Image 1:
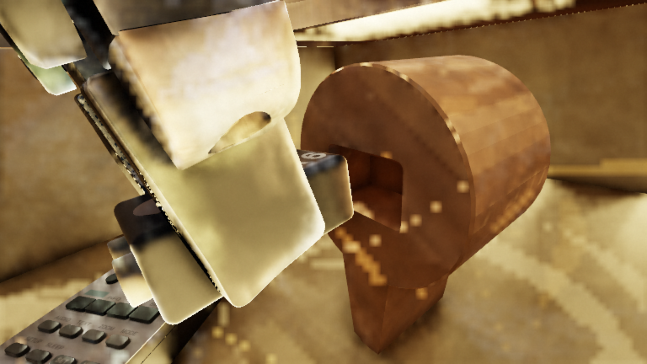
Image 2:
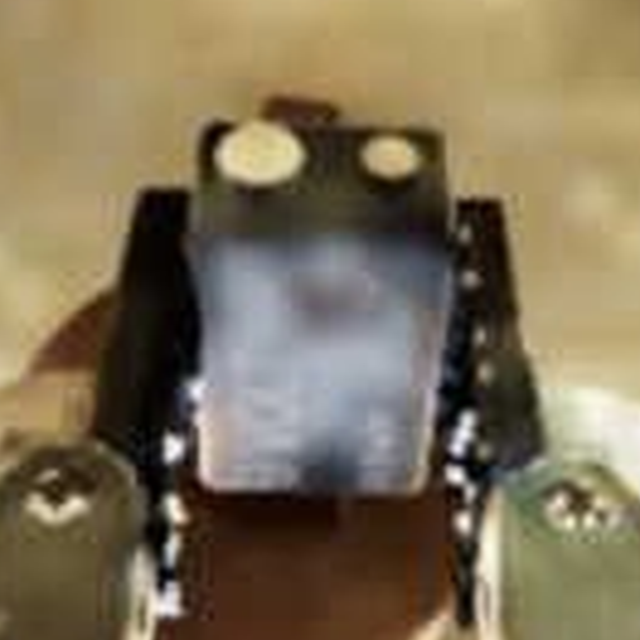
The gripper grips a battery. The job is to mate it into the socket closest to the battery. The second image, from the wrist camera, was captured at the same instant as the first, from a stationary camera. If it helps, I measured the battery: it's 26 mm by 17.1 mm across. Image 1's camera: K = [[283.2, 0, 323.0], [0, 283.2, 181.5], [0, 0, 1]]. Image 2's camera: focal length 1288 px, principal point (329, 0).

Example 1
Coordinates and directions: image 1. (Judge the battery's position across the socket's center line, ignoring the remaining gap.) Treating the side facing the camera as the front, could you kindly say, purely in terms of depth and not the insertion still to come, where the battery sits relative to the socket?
Behind it
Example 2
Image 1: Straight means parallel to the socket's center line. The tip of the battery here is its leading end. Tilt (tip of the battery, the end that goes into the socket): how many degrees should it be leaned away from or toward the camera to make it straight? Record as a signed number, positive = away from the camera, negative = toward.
-3°
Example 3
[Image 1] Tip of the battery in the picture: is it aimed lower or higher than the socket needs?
higher
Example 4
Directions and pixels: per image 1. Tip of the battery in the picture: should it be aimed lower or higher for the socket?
lower
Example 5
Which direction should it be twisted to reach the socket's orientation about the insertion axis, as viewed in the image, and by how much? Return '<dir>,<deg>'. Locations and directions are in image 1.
clockwise,5
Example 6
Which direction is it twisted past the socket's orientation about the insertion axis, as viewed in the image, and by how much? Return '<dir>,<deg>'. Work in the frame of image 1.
counterclockwise,5
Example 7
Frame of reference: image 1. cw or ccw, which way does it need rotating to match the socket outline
cw
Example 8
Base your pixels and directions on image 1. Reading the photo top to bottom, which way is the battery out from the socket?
Toward the top
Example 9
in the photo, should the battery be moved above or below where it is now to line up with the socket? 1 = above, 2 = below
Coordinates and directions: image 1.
2
